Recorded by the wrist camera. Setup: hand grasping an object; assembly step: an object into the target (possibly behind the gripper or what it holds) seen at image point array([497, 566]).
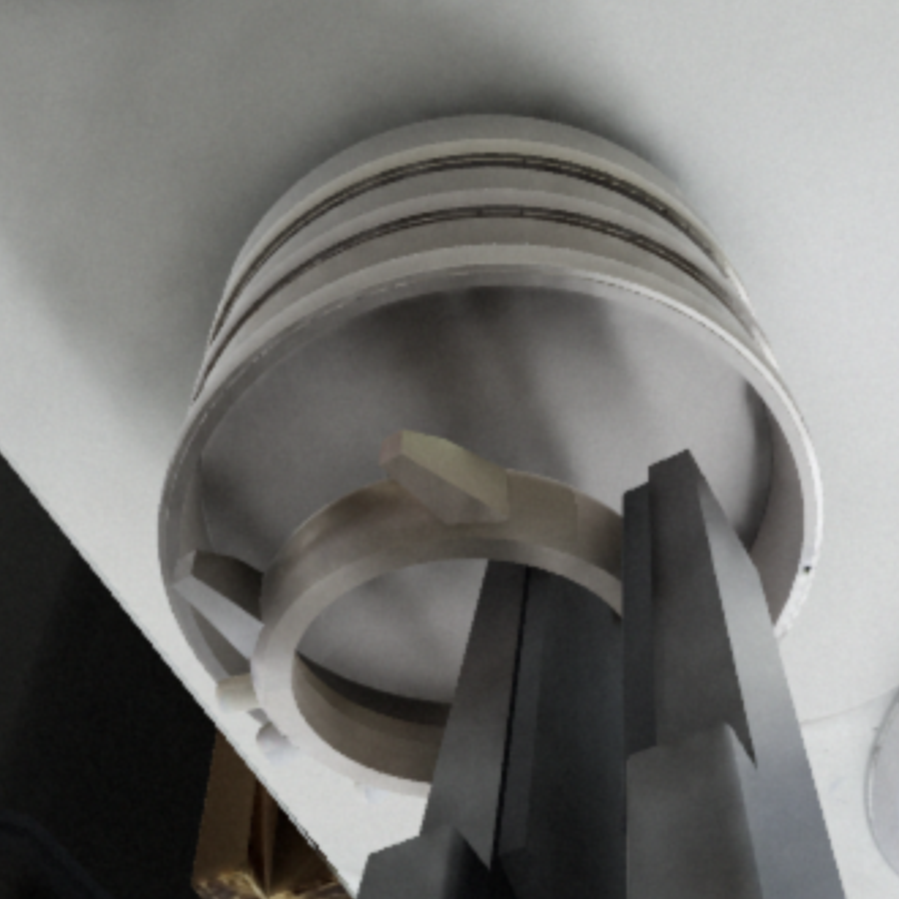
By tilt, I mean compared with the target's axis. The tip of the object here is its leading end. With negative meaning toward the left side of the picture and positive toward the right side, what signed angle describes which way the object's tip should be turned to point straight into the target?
-2°

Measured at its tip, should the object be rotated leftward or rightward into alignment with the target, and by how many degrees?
Leftward, 2°

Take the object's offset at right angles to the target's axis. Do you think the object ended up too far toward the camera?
Yes

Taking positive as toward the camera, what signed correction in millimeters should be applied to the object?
-1.0 mm

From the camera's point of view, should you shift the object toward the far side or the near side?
The far side

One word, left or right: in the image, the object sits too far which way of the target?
left

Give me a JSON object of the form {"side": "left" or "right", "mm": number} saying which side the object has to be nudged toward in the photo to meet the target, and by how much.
{"side": "right", "mm": 3.5}

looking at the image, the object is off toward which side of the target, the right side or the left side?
the left side

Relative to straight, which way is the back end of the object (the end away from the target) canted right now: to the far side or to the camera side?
Far side
